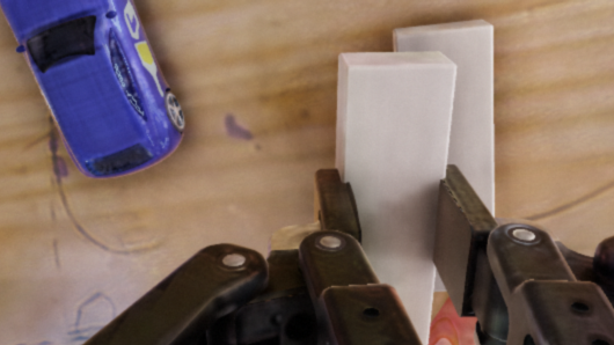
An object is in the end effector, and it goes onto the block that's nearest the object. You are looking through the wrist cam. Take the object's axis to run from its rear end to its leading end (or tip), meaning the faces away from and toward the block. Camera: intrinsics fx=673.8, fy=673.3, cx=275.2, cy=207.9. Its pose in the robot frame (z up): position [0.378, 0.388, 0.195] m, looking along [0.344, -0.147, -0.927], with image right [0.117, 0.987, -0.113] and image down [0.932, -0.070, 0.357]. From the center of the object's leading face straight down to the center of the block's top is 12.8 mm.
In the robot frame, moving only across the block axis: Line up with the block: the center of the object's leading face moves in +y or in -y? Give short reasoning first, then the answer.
Move right ≈ 18.7 mm, along [-0.18, 0.98, 0.00]
Move away from the camera ≈ 1.7 mm, along [0.98, 0.18, 0.00]
y: 18.7 × 0.98 + 1.7 × 0.18 = 18.6 mm
So: +y

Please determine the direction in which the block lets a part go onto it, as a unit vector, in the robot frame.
[0.00, 0.00, -1.00]

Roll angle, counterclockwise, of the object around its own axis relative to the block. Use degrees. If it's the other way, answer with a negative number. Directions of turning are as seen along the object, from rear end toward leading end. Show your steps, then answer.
Across its leading end, its midline runs from x=333, y=197 to x=427, y=195
Matched to the block, that would run from x=334, y=202 to x=427, y=190
So it's rolled about 6° clockwise
So: -6

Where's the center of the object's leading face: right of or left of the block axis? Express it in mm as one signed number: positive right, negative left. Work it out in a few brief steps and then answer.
Leading end at x=380, y=196, block at x=448, y=170
Gap along the axis ≈ 12.8 mm
Pushed straight on, it lands at x=379, y=180
Its miss has a component of 69.3 px left
Scale that way ≈ 3.71 px/mm
Offset = 69.3 / 3.71 = 18.7 mm
So: -18.7

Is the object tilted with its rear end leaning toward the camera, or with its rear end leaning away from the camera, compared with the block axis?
Away

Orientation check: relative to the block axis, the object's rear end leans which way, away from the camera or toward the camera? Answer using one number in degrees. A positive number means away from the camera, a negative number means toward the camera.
6

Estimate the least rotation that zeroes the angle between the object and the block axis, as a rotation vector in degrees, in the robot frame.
[8, -4, 0]

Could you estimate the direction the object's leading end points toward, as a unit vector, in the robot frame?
[-0.08, -0.14, -0.99]

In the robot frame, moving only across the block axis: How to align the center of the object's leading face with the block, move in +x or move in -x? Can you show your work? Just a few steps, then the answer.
Move right ≈ 18.7 mm, along [-0.18, 0.98, 0.00]
Move away from the camera ≈ 1.7 mm, along [0.98, 0.18, 0.00]
x: 18.7 × -0.18 + 1.7 × 0.98 = -1.7 mm
So: -x

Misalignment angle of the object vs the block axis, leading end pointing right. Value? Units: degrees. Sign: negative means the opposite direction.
-7

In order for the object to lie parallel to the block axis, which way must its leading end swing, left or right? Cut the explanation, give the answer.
Right
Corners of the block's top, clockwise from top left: x=393, y=35, x=495, y=24, x=496, y=290, x=408, y=294
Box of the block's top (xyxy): [393, 24, 496, 294]
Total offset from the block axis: 18.8 mm
